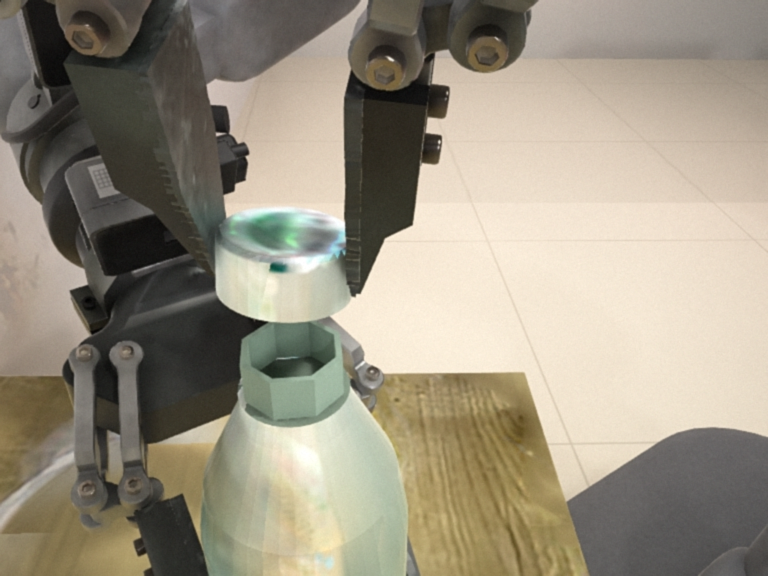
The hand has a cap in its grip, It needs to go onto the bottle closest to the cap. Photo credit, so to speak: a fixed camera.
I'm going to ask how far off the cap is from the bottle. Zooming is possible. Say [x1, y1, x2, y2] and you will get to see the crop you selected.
[80, 180, 360, 460]
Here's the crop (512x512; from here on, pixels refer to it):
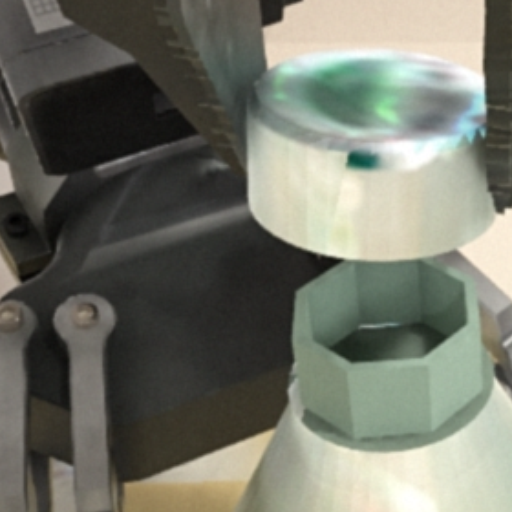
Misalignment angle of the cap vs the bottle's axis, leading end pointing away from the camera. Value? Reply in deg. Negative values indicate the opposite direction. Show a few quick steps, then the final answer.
Leading end at (375, 201)
10 mm back along its center line: (378, 126)
If it were straight, that would be at (369, 131)
The difference has a component of 4.4 px further from the camera
At about 4.28 px/mm, that's 4.4 / 4.28 = 1.0 mm
Its tail end leans asin(1.0 / 10) = 6° that way, so its leading end points nearer to the camera
Answer: -6
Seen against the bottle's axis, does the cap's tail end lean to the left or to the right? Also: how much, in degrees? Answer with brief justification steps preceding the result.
Leading end at (375, 201)
10 mm back along its center line: (378, 126)
If it were straight, that would be at (369, 131)
The difference has a component of 9.3 px to the right
At about 8.58 px/mm, that's 9.3 / 8.58 = 1.1 mm
Its tail end leans asin(1.1 / 10) = 6° that way, so its leading end points to the left
Answer: 6° right
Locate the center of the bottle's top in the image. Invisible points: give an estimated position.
(386, 307)
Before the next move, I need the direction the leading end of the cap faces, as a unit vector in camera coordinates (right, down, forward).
[-0.10, 0.89, 0.45]
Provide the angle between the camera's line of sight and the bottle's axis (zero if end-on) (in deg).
51
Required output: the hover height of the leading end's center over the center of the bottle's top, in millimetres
16.0
